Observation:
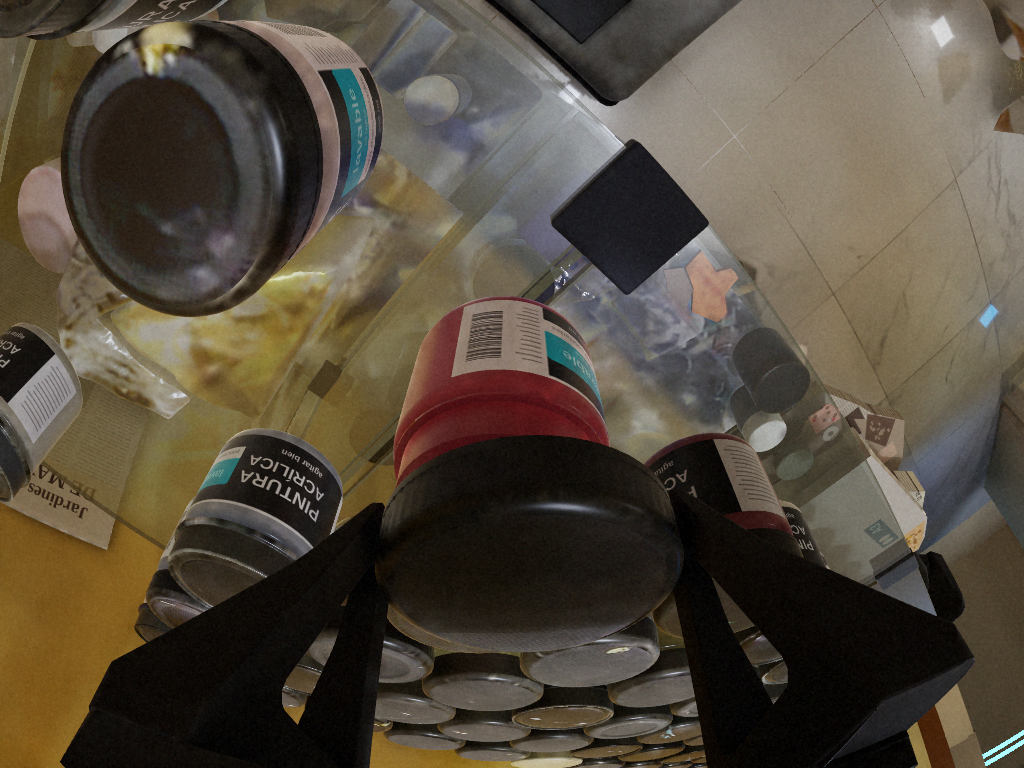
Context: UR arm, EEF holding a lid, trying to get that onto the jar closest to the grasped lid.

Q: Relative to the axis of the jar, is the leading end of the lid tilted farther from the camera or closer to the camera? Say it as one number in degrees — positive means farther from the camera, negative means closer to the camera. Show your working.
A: If it were straight, the lid would be seen about 55° from end-on
It's seen about 54° from end-on
Its tail end leans 55 - 54 = 1° closer to the camera, so its leading end points farther from the camera
=> +1
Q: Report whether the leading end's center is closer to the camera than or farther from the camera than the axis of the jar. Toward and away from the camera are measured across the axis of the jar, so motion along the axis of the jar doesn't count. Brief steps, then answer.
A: Leading end at (528, 542), jar at (500, 511)
Gap along the axis ≈ 21.0 mm
Pushed straight on, it lands at (527, 478)
Its miss has a component of 33.5 px closer to the camera
Scale that way ≈ 2.33 px/mm
Offset = 33.5 / 2.33 = 14.4 mm
=> closer
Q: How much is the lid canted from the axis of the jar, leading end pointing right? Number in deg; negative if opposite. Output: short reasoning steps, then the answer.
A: Leading end at (528, 542)
10 mm back along its center line: (530, 578)
If it were straight, that would be at (529, 578)
The difference has a component of 1.1 px right
At about 4.47 px/mm, that's 1.1 / 4.47 = 0.2 mm
Its tail end leans asin(0.2 / 10) = 1° that way, so its leading end points left
=> -1
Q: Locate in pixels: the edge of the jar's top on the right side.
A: (606, 510)
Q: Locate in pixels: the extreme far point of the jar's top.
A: (501, 568)
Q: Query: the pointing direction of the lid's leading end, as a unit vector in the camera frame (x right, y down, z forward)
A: [-0.02, -0.59, 0.81]
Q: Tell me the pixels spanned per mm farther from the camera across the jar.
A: 2.2
